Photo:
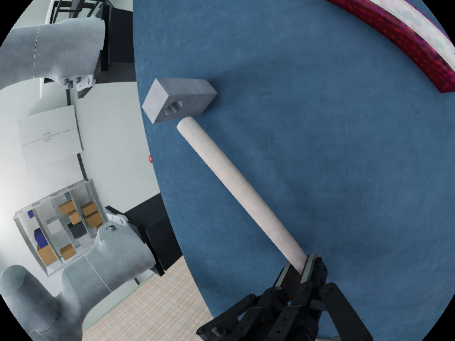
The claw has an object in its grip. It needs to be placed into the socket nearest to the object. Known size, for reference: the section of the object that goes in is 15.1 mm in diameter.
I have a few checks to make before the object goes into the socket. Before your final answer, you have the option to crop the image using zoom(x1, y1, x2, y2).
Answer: zoom(160, 80, 270, 190)
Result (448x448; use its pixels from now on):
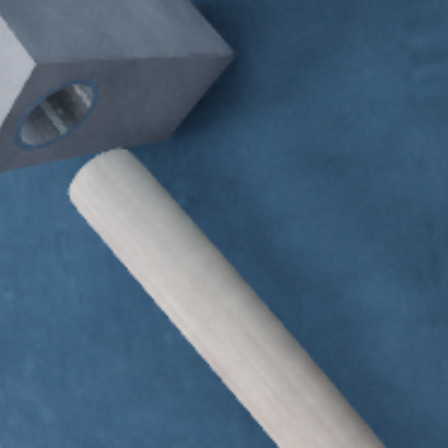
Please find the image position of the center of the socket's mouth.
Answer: (57, 115)
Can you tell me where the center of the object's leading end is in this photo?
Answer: (94, 169)
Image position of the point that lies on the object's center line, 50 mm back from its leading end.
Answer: (262, 373)
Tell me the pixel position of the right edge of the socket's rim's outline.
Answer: (91, 90)
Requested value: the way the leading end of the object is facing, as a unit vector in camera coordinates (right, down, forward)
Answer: [-0.64, -0.77, -0.02]
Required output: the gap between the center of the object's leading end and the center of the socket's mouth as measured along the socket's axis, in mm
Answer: 15.6 mm
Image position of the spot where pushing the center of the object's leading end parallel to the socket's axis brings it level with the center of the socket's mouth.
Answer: (53, 112)
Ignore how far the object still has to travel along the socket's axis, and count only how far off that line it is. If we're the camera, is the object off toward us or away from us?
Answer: toward us
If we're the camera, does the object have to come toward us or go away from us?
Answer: away from us
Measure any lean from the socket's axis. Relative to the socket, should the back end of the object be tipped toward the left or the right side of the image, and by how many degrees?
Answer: Toward the left side, 3 degrees
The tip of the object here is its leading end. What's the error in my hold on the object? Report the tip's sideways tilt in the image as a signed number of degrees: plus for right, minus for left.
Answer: -3°
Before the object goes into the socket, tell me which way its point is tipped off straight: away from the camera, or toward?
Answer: Toward
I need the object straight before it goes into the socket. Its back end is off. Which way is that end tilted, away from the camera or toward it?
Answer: Away from the camera.
